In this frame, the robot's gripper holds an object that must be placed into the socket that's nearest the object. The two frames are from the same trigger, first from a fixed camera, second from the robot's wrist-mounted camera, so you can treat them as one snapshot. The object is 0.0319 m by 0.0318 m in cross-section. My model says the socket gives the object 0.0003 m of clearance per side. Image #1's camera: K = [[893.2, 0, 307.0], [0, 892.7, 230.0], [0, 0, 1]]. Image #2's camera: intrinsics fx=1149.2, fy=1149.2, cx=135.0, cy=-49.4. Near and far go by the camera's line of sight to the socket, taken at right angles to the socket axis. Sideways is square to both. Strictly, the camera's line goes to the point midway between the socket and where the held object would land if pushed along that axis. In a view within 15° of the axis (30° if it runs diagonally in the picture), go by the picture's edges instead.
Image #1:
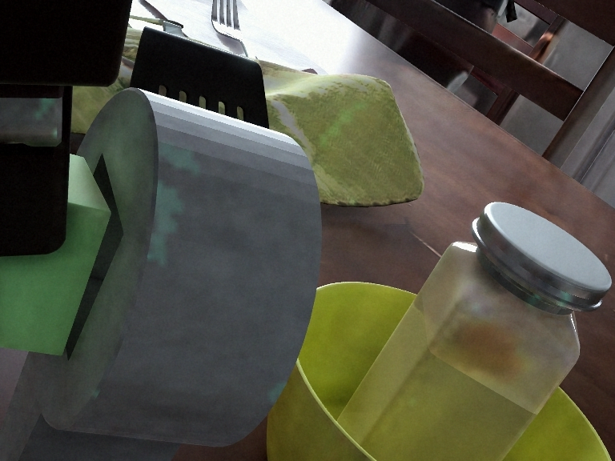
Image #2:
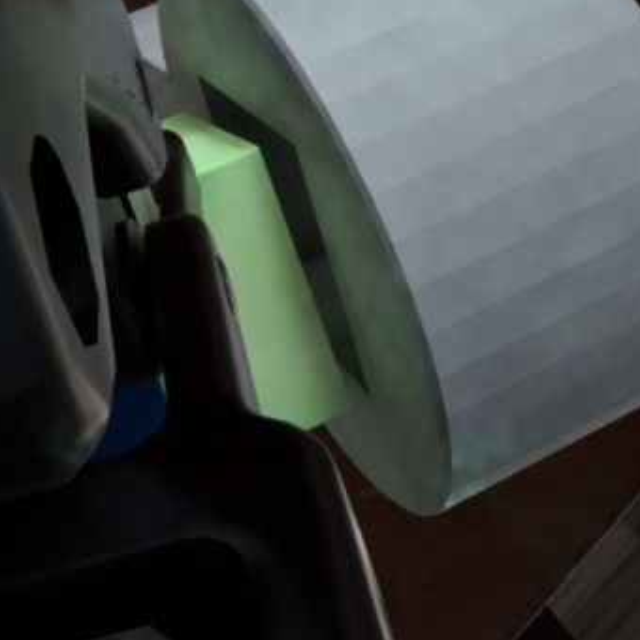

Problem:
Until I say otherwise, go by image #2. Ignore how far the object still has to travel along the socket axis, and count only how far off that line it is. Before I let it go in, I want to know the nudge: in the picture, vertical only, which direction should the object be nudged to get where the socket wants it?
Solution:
Up

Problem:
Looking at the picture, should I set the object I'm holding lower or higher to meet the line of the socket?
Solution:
higher
